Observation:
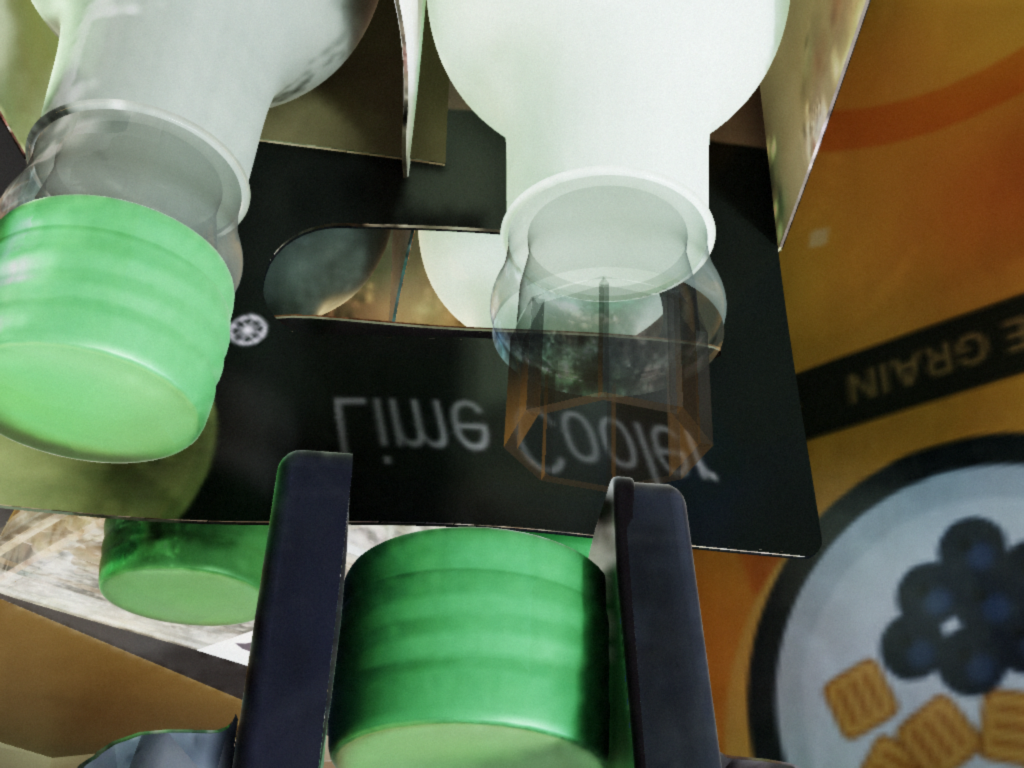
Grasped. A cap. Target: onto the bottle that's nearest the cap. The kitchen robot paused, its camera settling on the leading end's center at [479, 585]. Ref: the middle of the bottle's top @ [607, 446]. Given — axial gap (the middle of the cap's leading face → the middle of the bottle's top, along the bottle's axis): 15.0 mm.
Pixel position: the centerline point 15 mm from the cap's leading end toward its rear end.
[471, 741]

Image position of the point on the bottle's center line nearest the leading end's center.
[607, 586]

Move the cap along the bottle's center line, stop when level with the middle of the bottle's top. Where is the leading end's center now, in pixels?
[488, 447]

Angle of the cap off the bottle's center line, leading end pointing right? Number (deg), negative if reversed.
-1

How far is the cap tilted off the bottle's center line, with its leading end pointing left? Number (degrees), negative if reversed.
+1

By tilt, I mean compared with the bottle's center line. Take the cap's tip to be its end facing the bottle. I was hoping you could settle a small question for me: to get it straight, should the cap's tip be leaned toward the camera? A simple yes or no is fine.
Yes

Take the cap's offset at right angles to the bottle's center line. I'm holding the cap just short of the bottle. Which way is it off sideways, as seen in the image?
Left.

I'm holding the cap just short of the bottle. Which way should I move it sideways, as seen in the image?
Right.

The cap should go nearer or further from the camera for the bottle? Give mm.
Nearer, 1.1 mm.

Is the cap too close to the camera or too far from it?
Too far
